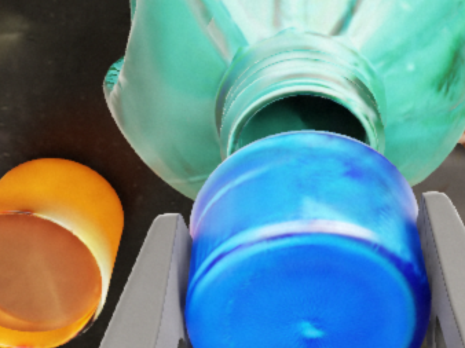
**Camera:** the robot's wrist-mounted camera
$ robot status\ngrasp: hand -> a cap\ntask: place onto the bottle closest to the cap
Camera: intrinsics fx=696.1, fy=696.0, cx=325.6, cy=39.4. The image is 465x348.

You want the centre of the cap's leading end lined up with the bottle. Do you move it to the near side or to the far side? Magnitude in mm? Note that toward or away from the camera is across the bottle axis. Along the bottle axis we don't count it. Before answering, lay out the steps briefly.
Leading end at (305, 223), bottle at (303, 158)
Gap along the axis ≈ 17.3 mm
Pushed straight on, it lands at (302, 168)
Its miss has a component of 9.3 px to the far side
Scale that way ≈ 4.99 px/mm
Offset = 9.3 / 4.99 = 1.9 mm
So: 1.9 mm to the near side
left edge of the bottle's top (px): (226, 163)
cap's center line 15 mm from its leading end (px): (308, 296)
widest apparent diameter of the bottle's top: 153 px
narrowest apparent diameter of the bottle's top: 136 px
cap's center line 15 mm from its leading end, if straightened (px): (308, 287)
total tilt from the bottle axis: 6 deg
